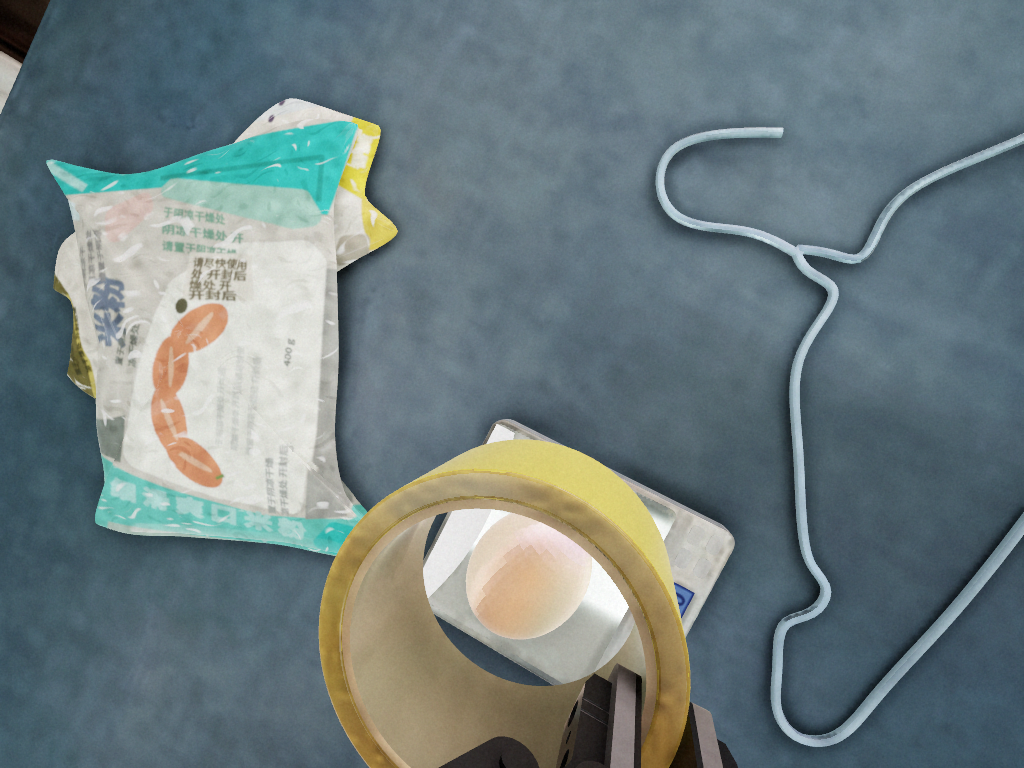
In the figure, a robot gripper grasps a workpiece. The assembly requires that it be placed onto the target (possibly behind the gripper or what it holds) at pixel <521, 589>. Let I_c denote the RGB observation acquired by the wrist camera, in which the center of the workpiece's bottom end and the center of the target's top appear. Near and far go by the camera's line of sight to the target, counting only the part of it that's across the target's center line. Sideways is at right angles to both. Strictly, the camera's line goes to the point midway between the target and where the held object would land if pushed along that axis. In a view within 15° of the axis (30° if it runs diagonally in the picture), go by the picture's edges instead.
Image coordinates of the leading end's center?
(526,577)
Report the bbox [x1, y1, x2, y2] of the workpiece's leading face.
[397, 439, 672, 713]
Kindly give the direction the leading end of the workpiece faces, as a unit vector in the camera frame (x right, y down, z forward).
[0.22, -0.05, 0.97]
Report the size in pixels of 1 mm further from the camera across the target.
2.5
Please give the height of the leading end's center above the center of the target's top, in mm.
10
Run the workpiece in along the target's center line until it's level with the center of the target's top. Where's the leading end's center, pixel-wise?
(530,568)
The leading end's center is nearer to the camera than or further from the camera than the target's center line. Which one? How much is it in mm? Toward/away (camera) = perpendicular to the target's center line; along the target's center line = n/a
9 mm nearer
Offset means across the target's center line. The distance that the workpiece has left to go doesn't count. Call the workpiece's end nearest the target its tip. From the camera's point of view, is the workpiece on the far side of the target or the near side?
The near side
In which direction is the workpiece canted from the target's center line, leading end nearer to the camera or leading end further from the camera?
Nearer
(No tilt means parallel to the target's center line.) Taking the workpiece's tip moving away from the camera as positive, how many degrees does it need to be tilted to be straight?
6°
